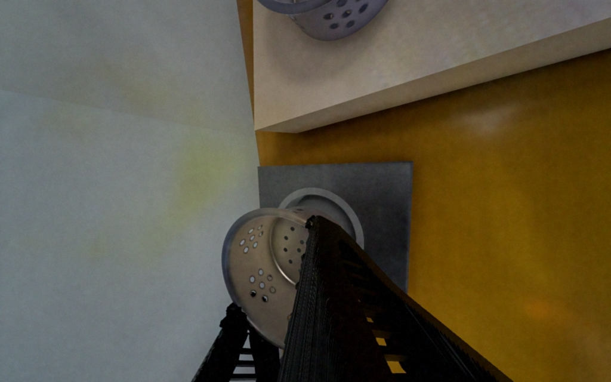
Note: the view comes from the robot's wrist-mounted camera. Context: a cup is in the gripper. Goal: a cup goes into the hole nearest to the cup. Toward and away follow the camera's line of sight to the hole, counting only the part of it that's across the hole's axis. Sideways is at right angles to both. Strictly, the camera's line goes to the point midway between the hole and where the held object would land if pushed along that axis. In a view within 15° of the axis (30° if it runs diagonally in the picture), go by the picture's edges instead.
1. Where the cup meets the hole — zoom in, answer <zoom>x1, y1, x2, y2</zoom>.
<zoom>210, 130, 420, 340</zoom>
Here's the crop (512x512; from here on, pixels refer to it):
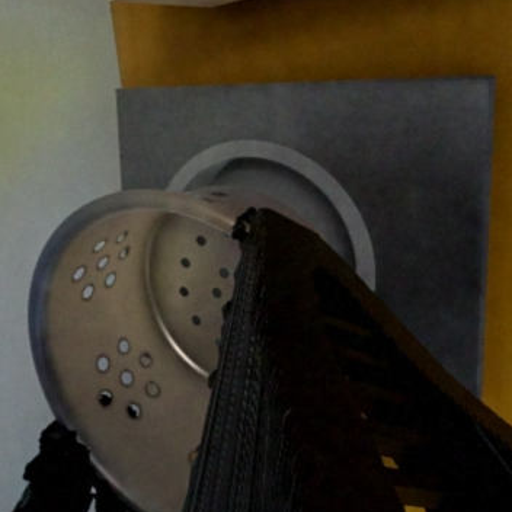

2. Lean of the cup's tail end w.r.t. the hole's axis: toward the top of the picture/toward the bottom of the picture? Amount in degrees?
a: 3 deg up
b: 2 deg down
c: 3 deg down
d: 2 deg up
c

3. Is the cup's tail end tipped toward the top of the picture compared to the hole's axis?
No

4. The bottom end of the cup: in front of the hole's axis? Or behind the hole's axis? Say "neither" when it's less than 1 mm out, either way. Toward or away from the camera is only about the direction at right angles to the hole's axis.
In front

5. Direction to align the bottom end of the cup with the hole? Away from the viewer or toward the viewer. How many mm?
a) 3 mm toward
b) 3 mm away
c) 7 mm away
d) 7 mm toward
c

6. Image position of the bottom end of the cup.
[239, 292]

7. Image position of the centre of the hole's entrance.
[252, 257]

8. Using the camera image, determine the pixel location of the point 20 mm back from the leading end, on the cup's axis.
[204, 332]

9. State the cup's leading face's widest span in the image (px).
230

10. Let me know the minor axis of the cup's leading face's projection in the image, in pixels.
185

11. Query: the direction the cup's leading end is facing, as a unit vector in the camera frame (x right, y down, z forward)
[0.41, -0.17, 0.90]

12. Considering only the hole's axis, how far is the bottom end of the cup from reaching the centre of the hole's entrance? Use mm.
29 mm

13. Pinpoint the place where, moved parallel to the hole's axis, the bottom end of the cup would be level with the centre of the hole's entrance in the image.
[278, 257]

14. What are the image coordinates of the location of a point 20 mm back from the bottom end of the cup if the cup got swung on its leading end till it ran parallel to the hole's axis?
[201, 328]

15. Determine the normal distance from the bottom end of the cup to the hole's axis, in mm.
9
